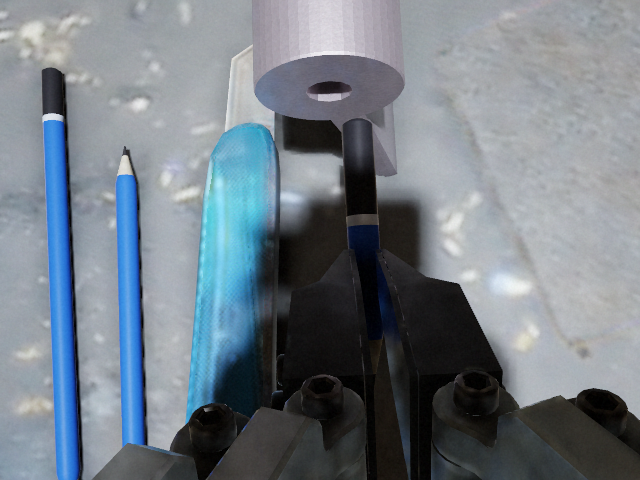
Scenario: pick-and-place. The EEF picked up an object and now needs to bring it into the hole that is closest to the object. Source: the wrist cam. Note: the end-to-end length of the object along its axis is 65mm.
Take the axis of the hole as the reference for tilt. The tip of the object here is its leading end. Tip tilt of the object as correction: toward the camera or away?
As correction, the tip should be tilted 6° away from the camera.
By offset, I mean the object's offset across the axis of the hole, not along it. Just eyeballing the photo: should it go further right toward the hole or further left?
It should go further left.
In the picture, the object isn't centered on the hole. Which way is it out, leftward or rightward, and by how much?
Rightward, 6.2 mm
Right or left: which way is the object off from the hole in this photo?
It's off to the right.
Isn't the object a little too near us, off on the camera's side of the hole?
No
